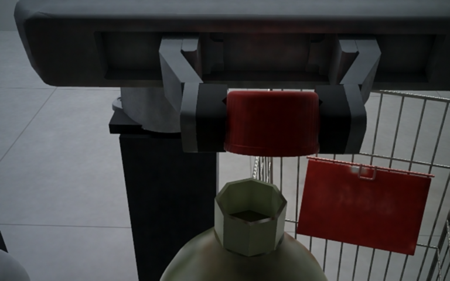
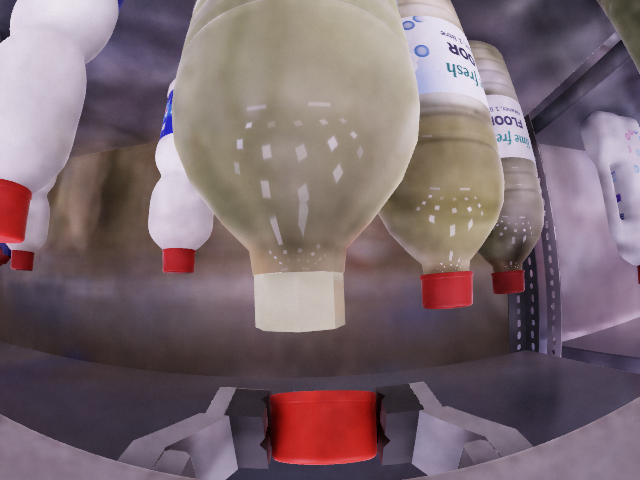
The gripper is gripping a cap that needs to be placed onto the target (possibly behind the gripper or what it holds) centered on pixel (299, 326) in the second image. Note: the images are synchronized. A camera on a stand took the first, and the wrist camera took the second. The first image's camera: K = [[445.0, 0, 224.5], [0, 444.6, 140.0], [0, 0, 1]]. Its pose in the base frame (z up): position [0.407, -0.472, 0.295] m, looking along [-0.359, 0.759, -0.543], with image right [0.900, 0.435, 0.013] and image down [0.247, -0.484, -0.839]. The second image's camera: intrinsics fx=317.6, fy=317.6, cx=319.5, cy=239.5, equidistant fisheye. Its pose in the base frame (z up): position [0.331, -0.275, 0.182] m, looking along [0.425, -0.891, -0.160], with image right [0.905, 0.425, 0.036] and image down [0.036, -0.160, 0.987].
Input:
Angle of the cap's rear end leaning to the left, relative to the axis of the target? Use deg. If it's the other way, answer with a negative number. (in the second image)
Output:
+1
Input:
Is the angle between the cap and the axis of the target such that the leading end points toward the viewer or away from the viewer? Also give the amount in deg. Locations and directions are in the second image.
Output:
Away, 26°
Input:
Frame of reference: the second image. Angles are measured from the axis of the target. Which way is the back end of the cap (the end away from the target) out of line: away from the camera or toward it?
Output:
Toward it
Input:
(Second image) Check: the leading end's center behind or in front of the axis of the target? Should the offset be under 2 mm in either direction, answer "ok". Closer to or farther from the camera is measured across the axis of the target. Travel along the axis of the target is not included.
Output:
ok
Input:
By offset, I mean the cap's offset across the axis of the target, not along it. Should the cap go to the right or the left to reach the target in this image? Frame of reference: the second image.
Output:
The left
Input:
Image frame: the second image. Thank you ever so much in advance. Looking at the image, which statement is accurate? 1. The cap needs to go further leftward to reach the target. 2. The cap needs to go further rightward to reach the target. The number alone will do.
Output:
1
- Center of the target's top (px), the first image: (250, 199)
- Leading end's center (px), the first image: (271, 149)
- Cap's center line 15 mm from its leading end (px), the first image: (272, 103)
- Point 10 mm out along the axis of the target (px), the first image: (251, 177)
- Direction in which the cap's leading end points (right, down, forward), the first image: [-0.01, 0.99, 0.13]
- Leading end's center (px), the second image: (322, 397)
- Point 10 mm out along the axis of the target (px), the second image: (301, 360)
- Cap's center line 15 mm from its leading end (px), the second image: (324, 447)
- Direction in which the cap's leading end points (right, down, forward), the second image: [-0.03, -0.82, 0.57]
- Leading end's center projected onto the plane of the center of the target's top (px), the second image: (320, 326)
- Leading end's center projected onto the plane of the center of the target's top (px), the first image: (266, 199)
